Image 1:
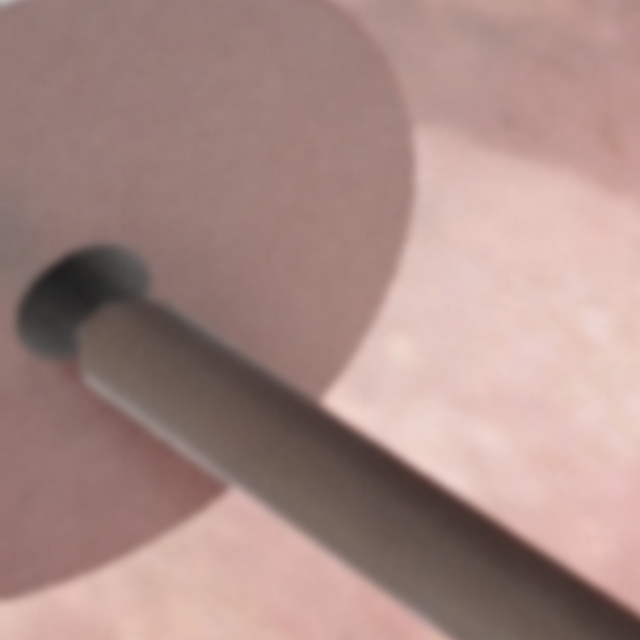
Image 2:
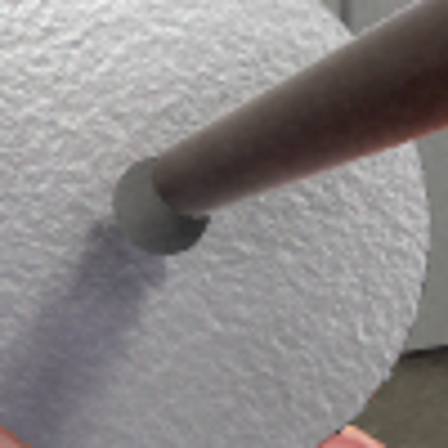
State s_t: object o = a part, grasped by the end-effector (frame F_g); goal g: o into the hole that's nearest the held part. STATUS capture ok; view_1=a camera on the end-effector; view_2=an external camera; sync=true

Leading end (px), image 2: (180,182)
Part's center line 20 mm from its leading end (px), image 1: (354,498)
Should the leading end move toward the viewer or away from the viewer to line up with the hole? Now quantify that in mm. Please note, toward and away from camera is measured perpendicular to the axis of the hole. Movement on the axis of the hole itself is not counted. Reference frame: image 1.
Away, 1.7 mm
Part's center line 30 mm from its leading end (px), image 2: (360,98)
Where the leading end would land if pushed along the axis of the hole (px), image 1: (61,296)
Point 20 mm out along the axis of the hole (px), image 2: (255,187)
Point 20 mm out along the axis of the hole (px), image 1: (346,481)
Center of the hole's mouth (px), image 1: (84,302)
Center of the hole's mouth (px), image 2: (161,205)
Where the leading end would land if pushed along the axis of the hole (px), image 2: (165,186)
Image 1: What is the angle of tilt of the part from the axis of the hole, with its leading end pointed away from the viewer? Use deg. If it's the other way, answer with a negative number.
6.8
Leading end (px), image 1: (111,330)
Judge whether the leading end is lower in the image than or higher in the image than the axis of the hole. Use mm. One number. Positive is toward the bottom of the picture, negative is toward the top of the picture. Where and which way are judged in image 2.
-1.6
